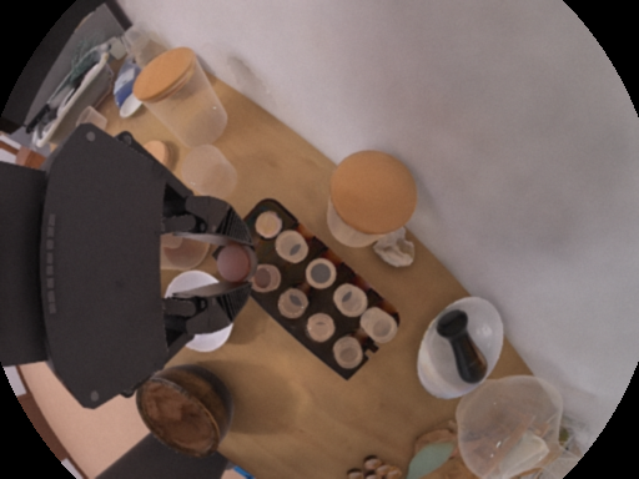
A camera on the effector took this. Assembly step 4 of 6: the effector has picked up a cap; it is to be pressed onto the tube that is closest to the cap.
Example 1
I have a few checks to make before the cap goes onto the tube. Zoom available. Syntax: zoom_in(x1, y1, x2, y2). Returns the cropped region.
zoom_in(170, 210, 300, 340)
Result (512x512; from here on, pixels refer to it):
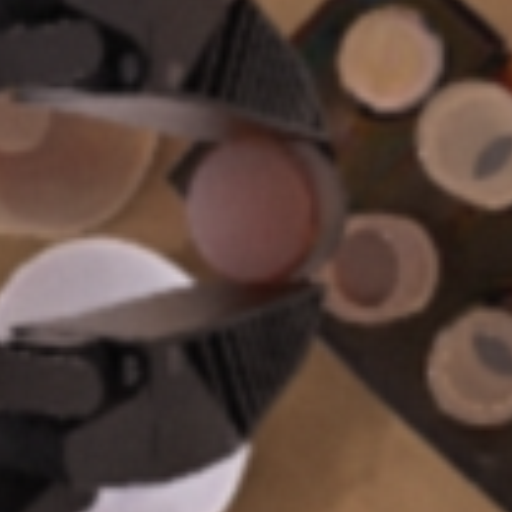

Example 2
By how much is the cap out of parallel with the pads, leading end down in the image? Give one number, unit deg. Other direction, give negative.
-1

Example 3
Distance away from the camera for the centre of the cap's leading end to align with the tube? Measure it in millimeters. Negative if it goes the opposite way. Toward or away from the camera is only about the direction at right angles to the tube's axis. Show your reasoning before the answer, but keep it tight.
Leading end at (280,208), tube at (358,269)
Gap along the axis ≈ 38.2 mm
Pushed straight on, it lands at (330,215)
Its miss has a component of 28.5 px away from the camera
Scale that way ≈ 3.87 px/mm
Offset = 28.5 / 3.87 = 7.4 mm
Answer: -7.4

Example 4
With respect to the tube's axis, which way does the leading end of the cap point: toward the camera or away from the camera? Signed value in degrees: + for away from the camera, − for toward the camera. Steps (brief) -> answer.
Leading end at (280,208)
10 mm back along its center line: (260,210)
If it were straight, that would be at (263,206)
The difference has a component of 3.7 px away from the camera
At about 4.65 px/mm, that's 3.7 / 4.65 = 0.8 mm
Its tail end leans asin(0.8 / 10) = 5° that way, so its leading end points toward the camera
Answer: -5
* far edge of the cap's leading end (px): (215,206)
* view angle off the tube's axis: 15°
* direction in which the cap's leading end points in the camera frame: [0.08, 0.06, 0.99]
